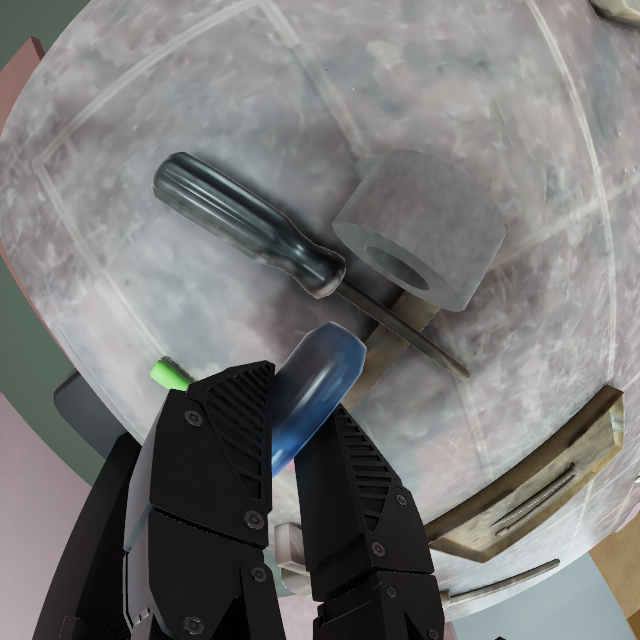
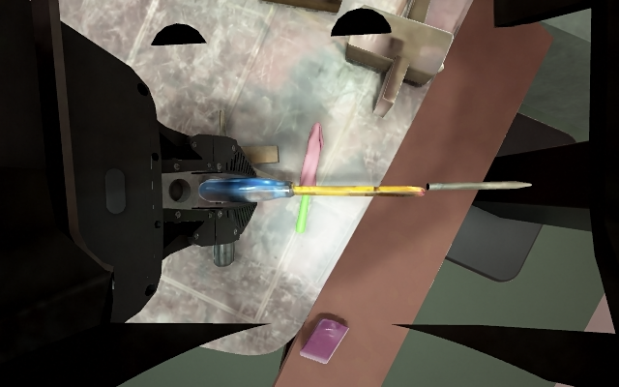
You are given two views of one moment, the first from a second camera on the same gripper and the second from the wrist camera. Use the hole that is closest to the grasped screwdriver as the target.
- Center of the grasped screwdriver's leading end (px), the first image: [350, 331]
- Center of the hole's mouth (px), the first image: [396, 268]
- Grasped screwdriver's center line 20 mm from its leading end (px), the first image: [316, 376]
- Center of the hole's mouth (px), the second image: [180, 190]
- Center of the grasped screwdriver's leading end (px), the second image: [202, 190]
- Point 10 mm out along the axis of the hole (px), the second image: [187, 190]
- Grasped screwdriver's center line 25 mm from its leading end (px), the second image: [225, 190]
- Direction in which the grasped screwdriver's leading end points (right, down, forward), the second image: [-0.99, 0.01, 0.13]
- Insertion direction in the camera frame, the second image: [-0.96, -0.01, 0.28]
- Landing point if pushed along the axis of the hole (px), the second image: [183, 190]
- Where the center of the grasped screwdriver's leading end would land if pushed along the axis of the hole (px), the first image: [392, 268]
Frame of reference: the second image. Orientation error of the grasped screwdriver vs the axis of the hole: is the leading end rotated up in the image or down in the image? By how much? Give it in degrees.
1 degree down
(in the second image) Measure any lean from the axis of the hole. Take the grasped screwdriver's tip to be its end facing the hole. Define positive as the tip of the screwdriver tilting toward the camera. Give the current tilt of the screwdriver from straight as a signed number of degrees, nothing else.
9
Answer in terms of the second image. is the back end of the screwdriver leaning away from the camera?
yes
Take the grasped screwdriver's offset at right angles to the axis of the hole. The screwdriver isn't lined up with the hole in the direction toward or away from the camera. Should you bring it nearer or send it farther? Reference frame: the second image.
Nearer
